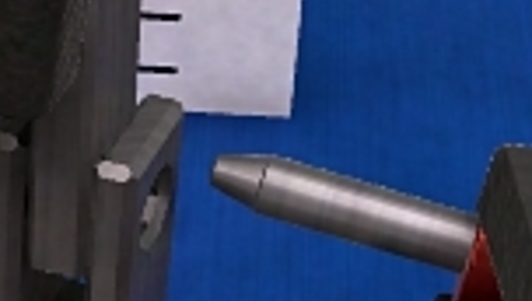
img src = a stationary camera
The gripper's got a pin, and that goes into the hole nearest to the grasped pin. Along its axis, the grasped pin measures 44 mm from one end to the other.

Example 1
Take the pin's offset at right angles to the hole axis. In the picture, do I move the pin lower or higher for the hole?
Move it lower in the picture.

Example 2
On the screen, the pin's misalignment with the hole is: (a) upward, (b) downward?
(a) upward

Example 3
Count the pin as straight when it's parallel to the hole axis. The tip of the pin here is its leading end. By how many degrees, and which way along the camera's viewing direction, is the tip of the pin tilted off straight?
10° toward the camera

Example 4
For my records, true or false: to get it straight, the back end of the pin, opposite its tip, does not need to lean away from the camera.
True
